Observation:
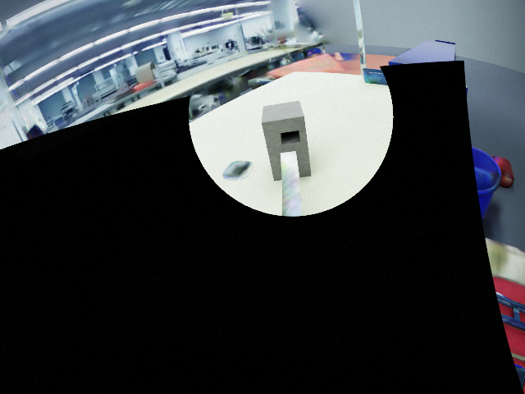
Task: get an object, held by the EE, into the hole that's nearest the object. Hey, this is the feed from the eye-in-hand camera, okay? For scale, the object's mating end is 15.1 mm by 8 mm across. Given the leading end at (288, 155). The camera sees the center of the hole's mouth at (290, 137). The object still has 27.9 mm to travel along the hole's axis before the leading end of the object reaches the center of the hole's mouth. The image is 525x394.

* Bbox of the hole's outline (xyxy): [279, 130, 300, 144]
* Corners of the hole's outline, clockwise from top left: (279, 133), (299, 130), (300, 141), (281, 144)
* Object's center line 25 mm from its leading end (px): (290, 171)
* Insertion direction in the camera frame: [0.04, -0.63, 0.78]
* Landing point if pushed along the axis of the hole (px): (287, 142)
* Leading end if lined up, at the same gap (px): (292, 149)
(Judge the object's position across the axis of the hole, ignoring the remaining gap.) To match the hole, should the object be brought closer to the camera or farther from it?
Closer
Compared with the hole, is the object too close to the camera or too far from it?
Too far
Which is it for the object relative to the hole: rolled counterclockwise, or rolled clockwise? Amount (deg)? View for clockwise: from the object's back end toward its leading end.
1° clockwise
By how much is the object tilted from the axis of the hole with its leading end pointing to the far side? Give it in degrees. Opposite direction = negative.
-6
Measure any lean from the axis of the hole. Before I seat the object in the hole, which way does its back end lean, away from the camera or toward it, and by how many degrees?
Away from the camera, by 6 degrees.
